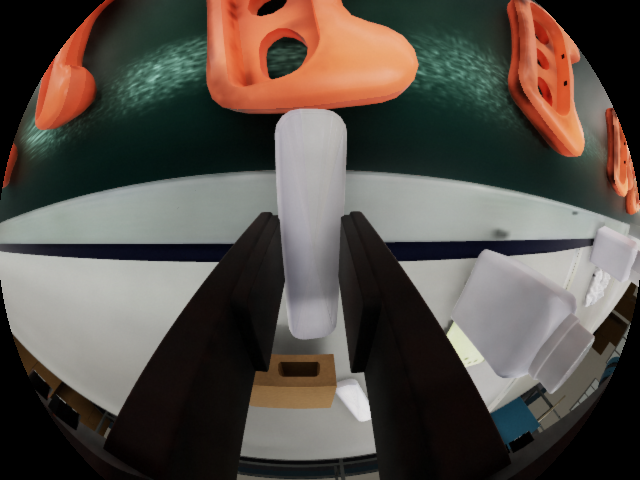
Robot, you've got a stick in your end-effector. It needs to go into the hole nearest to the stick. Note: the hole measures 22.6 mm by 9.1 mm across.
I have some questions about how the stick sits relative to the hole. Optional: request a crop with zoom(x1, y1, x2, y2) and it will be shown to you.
zoom(180, 170, 450, 440)
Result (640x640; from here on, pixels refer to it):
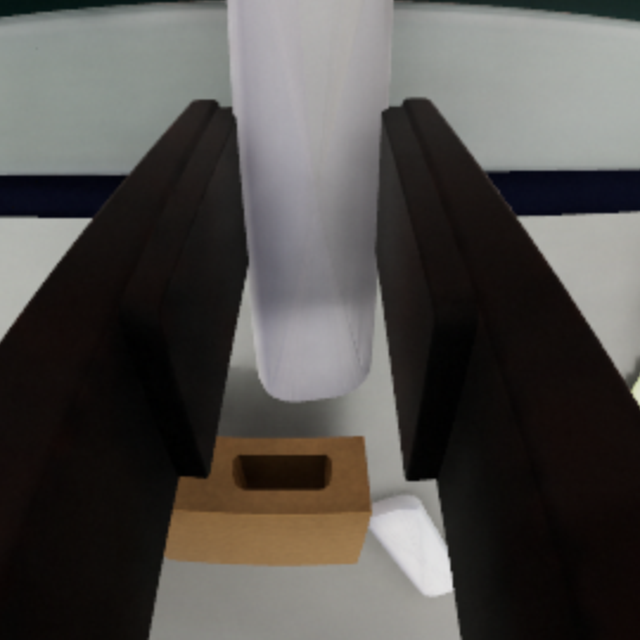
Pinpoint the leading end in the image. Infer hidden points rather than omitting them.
[315, 390]
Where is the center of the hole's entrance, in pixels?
[282, 472]
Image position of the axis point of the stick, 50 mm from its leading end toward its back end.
[311, 146]
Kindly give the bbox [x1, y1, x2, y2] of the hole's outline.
[232, 454, 332, 490]
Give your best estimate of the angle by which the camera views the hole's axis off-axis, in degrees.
23°
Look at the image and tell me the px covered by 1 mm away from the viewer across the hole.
3.8
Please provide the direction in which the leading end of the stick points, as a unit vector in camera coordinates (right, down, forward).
[-0.01, 0.90, 0.44]
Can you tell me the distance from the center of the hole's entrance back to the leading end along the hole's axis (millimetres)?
29.3 mm
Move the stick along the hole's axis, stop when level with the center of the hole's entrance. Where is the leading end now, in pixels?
[315, 455]
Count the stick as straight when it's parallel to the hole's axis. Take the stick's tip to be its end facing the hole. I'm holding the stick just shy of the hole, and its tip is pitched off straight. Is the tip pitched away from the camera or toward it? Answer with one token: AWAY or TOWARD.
TOWARD
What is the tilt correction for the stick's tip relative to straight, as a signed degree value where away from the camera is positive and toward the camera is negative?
+7°
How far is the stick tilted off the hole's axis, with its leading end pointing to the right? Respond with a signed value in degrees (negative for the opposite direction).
0
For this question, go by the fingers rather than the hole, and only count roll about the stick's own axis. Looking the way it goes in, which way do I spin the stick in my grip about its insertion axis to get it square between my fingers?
Clockwise
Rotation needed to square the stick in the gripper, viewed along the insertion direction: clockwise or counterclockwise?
Clockwise
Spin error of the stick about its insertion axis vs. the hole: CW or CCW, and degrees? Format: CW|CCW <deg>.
CCW 7
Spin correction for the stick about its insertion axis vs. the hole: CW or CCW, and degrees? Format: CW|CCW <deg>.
CW 7
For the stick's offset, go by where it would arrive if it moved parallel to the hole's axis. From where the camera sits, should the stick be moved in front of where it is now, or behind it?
in front
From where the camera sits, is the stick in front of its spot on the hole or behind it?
behind
